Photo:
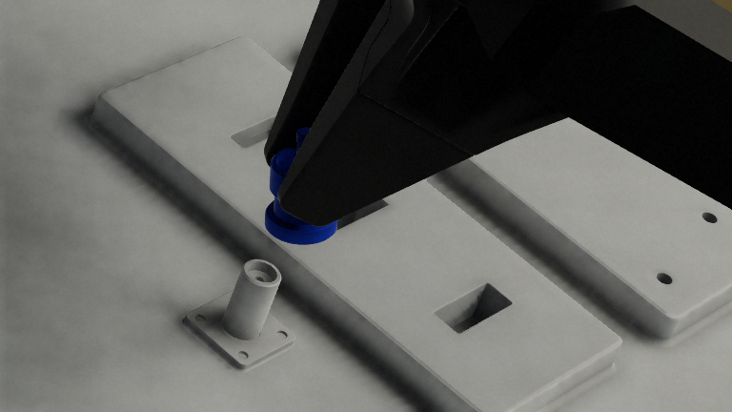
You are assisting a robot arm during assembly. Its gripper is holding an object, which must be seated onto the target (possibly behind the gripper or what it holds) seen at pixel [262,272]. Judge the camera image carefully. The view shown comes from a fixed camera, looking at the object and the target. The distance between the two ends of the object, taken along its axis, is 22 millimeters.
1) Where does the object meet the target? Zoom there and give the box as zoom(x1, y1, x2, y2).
zoom(160, 60, 450, 350)
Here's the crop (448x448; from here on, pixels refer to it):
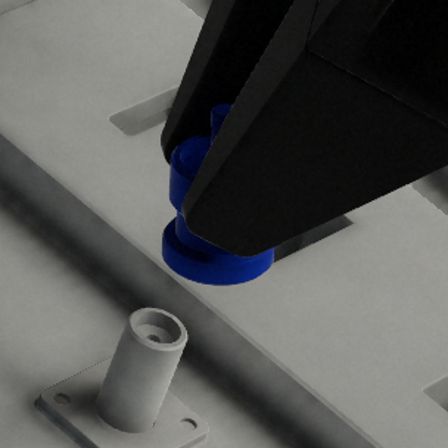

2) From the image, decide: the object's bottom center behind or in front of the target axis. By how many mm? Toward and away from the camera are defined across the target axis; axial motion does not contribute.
in front, 0.2 mm

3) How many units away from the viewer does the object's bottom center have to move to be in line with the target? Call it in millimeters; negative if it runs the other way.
0.2

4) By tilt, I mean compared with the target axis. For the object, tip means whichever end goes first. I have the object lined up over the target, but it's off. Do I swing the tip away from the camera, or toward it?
Away from the camera.

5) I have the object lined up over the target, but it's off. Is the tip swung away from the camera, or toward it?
Toward the camera.

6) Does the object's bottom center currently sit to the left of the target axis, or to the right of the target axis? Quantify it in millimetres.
right, 3.8 mm

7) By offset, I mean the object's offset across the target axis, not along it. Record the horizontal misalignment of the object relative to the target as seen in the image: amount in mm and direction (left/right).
3.8 mm right

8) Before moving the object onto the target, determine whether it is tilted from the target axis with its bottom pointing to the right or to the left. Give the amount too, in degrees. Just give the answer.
right, 16 degrees

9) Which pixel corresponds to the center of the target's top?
(158, 327)

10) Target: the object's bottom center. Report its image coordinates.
(217, 257)

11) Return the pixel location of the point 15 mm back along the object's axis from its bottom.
(223, 157)

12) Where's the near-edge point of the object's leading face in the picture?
(205, 286)

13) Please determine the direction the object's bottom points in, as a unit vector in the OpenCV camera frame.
[-0.06, 0.85, 0.52]

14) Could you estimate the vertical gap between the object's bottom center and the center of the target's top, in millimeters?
14.4 mm

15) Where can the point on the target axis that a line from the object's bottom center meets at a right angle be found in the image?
(190, 245)

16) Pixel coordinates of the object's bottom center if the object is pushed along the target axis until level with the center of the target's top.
(184, 338)

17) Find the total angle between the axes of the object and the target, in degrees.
16 degrees
